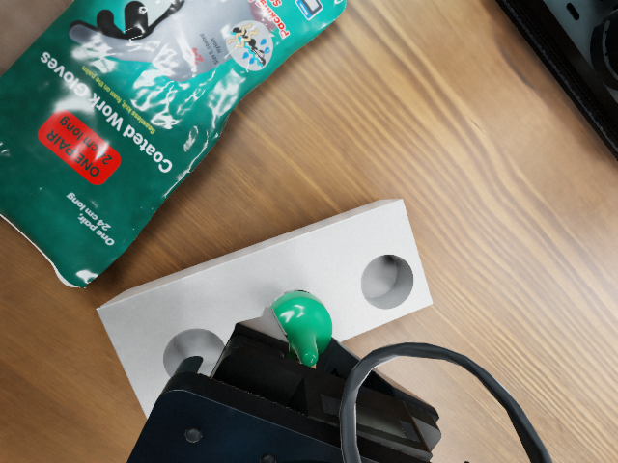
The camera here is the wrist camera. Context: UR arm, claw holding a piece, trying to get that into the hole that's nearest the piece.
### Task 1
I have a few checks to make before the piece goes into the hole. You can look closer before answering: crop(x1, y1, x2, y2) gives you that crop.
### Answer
crop(180, 230, 360, 410)
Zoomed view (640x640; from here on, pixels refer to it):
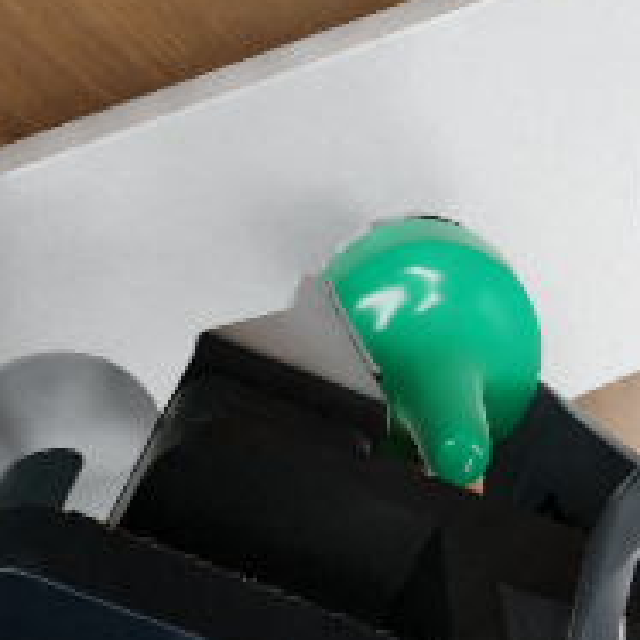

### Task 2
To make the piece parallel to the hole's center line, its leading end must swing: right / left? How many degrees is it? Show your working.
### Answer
Leading end at (417, 331)
30 mm back along its center line: (441, 404)
If it were straight, that would be at (440, 409)
The difference has a component of 2.3 px right
At about 6.68 px/mm, that's 2.3 / 6.68 = 0.3 mm
Its rear end leans asin(0.3 / 30) = 1° that way, so its leading end points left
Final answer: Right, 1°

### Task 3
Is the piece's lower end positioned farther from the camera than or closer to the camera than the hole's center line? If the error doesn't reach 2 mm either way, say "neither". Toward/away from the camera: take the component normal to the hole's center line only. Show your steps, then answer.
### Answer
Leading end at (417, 331), hole at (411, 315)
Gap along the axis ≈ 22.6 mm
Pushed straight in, it lands at (403, 286)
Its miss has a component of 29.2 px closer to the camera
Scale that way ≈ 4.76 px/mm
Offset = 29.2 / 4.76 = 6.1 mm
Final answer: Closer

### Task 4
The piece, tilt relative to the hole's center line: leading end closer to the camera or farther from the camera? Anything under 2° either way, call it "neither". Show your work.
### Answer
If it were straight, the piece would be seen about 23° from end-on
It's seen about 22° from end-on
Its rear end leans 23 - 22 = 1° closer to the camera, so its leading end points farther from the camera
Final answer: neither

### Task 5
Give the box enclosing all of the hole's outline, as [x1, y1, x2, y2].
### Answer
[307, 214, 512, 414]

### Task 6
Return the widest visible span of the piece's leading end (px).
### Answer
232 px

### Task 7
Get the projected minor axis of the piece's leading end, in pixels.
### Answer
217 px

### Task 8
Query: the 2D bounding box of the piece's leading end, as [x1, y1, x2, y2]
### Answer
[301, 218, 528, 442]

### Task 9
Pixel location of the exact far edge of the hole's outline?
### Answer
(438, 409)

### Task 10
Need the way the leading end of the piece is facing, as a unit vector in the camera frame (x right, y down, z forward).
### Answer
[-0.16, -0.06, 0.98]

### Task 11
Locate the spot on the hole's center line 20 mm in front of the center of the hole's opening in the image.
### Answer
(423, 356)
